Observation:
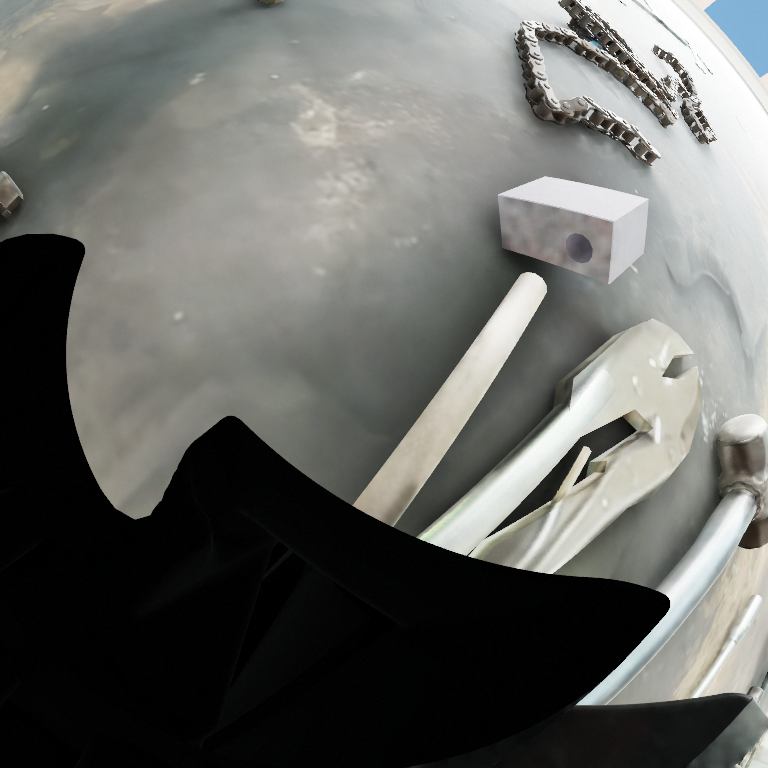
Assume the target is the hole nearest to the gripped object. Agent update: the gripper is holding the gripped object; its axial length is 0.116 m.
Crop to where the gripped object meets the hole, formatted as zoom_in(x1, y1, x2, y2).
zoom_in(430, 180, 680, 430)
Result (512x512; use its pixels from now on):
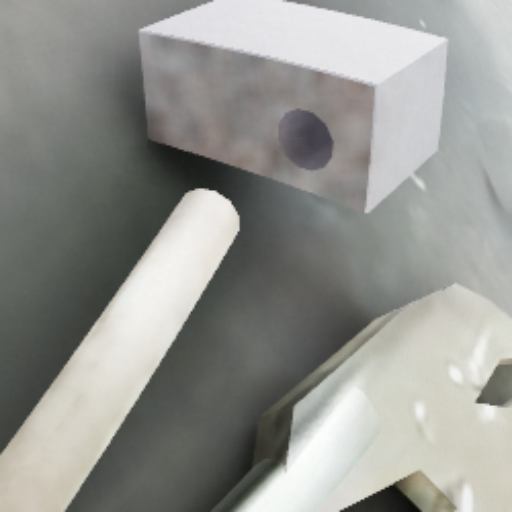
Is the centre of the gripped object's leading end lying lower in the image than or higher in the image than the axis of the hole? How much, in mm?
lower, 1.1 mm
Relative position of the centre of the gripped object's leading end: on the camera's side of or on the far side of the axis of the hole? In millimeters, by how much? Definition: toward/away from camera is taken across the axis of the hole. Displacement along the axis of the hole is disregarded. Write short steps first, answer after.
Leading end at (212, 211), hole at (305, 140)
Gap along the axis ≈ 25.6 mm
Pushed straight in, it lands at (293, 155)
Its miss has a component of 18.1 px away from the camera
Scale that way ≈ 4.41 px/mm
Offset = 18.1 / 4.41 = 4.1 mm
Answer: far side, 4.1 mm
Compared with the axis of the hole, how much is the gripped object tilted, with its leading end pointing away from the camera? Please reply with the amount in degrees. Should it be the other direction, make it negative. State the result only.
4
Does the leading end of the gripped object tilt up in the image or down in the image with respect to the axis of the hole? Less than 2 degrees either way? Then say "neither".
up
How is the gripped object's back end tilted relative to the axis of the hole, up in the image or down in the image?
down
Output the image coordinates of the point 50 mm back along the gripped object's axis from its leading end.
(53, 451)
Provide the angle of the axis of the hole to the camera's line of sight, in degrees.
36 degrees
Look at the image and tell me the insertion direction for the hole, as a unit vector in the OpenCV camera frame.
[0.78, -0.53, 0.33]
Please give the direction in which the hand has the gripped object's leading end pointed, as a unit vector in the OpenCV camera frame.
[0.59, -0.71, 0.38]
